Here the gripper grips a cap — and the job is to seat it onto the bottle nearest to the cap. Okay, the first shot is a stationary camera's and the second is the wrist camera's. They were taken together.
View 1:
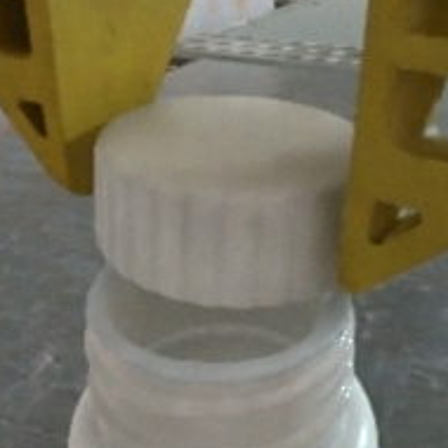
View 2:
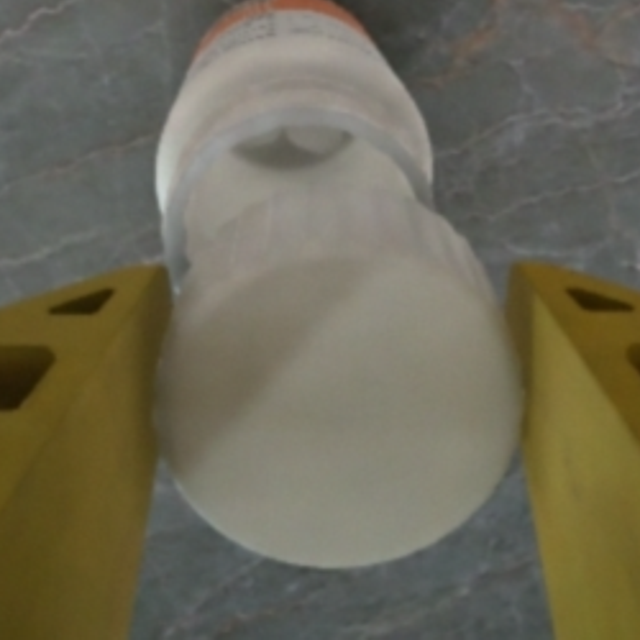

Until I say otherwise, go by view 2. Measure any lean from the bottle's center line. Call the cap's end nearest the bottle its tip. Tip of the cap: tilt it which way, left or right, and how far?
3° to the left
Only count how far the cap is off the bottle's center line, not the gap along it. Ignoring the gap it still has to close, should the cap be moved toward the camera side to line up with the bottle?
Yes
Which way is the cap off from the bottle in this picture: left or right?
right
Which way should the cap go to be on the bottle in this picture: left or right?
left
